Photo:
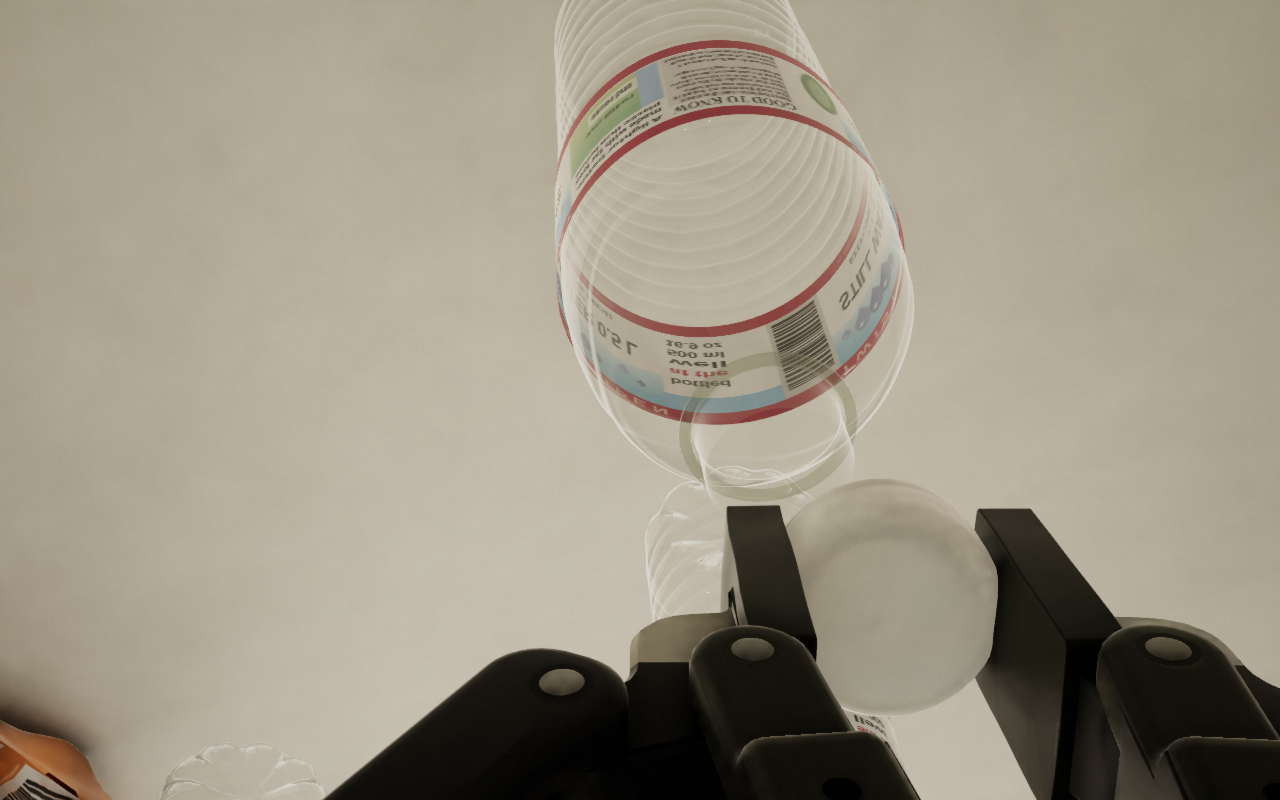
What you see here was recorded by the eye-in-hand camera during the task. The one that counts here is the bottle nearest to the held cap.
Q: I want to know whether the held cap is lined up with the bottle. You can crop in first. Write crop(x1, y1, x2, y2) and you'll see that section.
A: crop(560, 260, 1030, 730)
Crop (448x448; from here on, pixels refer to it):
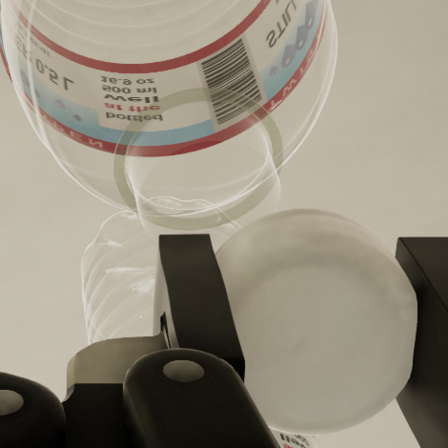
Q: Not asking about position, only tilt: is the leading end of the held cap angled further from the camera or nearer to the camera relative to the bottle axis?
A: Further
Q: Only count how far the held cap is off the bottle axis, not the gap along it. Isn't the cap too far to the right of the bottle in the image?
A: Yes
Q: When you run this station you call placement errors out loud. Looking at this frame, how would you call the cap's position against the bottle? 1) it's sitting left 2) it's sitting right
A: 2
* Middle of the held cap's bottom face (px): (299, 307)
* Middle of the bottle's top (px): (209, 200)
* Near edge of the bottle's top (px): (190, 144)
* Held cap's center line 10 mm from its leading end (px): (314, 336)
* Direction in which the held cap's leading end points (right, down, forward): [-0.01, -0.24, 0.97]
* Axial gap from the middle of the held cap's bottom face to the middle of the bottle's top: 28.0 mm
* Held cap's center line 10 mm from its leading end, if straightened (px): (318, 359)
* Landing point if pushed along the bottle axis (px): (257, 185)
